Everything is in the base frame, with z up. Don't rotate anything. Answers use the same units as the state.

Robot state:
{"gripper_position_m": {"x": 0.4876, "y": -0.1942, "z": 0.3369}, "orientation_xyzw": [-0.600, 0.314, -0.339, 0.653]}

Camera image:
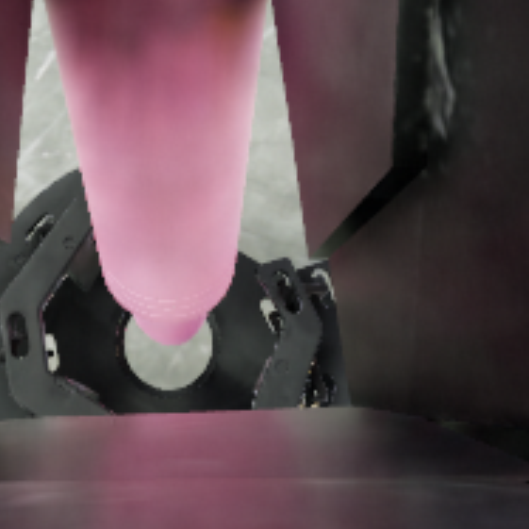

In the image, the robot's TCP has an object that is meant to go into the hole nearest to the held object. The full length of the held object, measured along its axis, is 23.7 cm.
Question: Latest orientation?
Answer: [-0.600, 0.314, -0.339, 0.653]
